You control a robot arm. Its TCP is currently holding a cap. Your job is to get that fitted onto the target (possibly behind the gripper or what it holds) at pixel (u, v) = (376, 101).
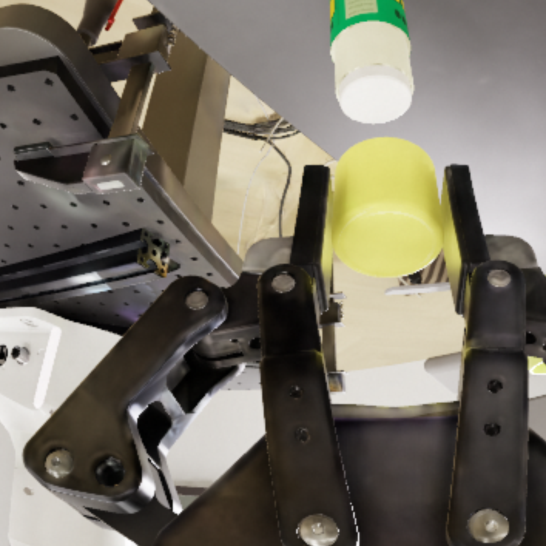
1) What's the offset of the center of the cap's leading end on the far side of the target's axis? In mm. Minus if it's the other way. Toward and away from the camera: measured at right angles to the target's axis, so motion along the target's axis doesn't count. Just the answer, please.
1.6

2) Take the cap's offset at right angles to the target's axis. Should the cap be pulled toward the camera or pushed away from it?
pulled

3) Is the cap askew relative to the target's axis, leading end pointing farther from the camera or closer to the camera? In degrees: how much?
Farther, 16°

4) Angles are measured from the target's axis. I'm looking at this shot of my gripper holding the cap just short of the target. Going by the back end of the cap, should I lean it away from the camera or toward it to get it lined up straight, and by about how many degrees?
Away from the camera, 16°

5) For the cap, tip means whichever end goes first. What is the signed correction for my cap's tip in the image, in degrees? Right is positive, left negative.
-3°

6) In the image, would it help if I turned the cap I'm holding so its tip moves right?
No

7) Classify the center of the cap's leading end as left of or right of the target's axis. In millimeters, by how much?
Right, 0.3 mm

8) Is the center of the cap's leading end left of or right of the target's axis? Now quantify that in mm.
Right, 0.3 mm
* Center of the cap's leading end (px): [385, 176]
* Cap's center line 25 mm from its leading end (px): [387, 233]
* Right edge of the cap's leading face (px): [435, 172]
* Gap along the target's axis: 29.9 mm
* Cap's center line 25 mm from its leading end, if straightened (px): [393, 247]
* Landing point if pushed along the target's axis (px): [377, 104]
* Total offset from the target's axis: 1.6 mm
